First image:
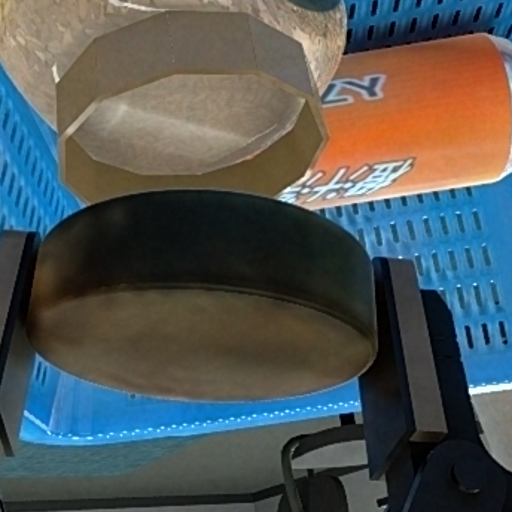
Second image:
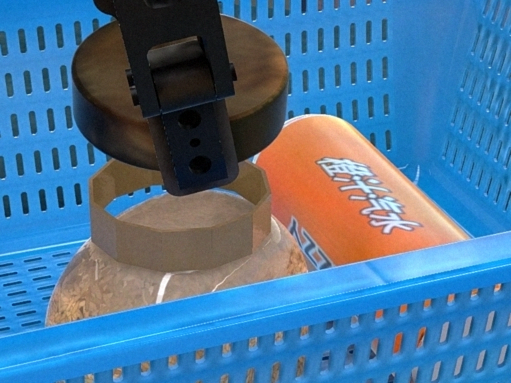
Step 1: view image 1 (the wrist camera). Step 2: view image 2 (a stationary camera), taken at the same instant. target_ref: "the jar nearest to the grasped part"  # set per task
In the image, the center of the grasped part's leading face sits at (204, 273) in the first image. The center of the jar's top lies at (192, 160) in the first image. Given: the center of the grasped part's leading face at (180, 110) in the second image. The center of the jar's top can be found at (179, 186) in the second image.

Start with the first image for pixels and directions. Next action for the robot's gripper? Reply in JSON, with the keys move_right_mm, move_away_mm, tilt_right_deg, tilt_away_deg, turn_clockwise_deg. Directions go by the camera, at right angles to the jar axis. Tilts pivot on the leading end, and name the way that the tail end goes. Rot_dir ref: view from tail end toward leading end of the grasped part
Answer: {"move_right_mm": 0.7, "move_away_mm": -0.6, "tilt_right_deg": 10, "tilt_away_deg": 1, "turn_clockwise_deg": 0}
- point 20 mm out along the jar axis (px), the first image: (203, 242)
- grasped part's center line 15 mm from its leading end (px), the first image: (200, 344)
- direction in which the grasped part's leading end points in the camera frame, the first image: [0.06, -0.89, 0.44]
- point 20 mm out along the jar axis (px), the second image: (177, 129)
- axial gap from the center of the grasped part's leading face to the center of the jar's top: 2.7 cm
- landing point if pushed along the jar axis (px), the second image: (181, 186)
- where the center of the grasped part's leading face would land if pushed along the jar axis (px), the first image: (189, 162)

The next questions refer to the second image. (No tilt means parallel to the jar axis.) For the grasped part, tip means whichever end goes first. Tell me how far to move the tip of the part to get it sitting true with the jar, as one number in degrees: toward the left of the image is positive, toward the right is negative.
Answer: -1.6°

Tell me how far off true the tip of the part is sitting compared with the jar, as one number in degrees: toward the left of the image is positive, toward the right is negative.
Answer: 1.6°

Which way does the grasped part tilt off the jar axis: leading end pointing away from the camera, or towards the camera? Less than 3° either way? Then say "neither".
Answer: away

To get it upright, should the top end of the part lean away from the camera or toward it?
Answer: away
